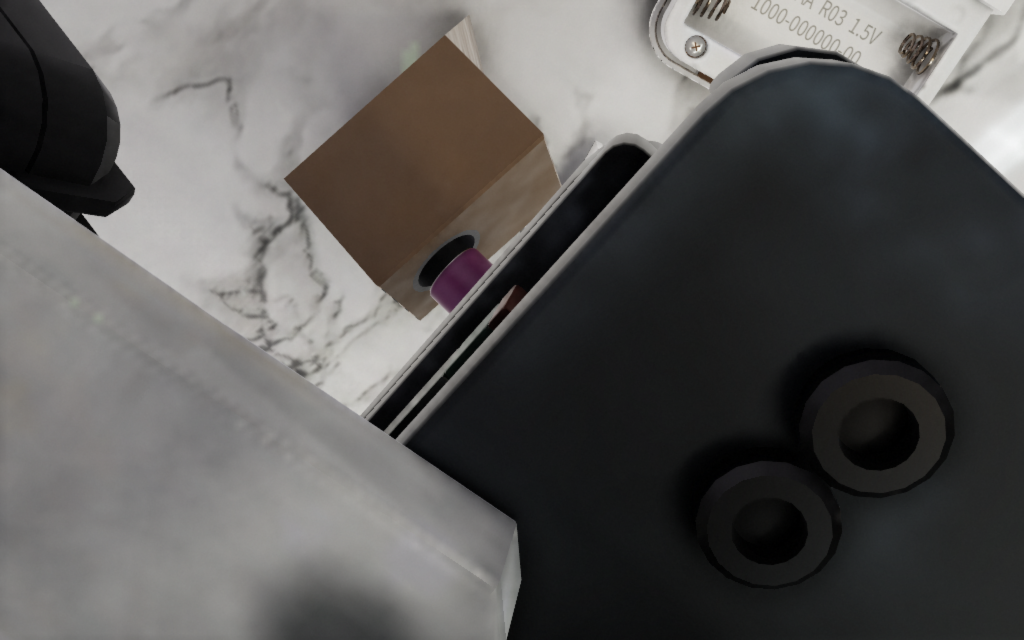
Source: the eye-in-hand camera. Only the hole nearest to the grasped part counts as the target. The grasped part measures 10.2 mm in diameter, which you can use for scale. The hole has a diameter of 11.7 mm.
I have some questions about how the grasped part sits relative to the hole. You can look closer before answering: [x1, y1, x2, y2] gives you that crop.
[360, 200, 490, 330]
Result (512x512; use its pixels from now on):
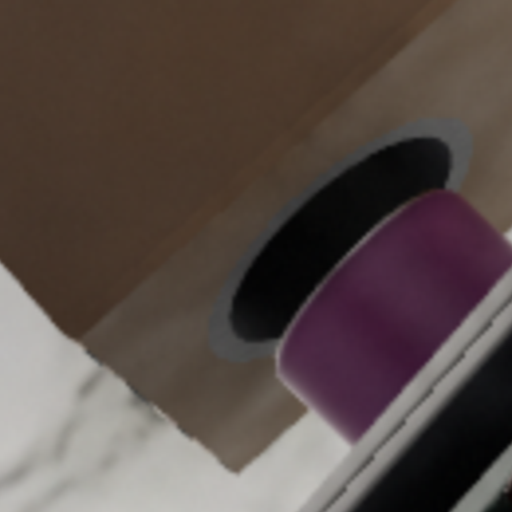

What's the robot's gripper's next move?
Swing the grasped part's tail end 4 degrees left and 8 degrees towards the camera, pivoting on its leading end. Shift the grasped part 4.8 mm away from the camera. Then guide it straight in.

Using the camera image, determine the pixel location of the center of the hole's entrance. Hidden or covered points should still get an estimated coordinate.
(341, 240)

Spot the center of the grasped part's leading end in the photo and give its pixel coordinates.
(353, 272)

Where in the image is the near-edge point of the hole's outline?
(306, 201)

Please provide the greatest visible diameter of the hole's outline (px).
285 px

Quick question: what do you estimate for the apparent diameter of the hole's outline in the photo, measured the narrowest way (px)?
102 px

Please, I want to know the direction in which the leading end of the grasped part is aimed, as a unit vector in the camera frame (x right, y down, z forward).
[-0.72, -0.68, 0.13]

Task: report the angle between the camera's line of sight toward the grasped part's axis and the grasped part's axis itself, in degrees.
78 degrees

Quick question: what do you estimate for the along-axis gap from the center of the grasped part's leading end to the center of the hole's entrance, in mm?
3.2 mm

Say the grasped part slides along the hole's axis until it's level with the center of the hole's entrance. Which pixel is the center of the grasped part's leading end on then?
(303, 216)

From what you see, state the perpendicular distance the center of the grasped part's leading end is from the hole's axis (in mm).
4.8 mm
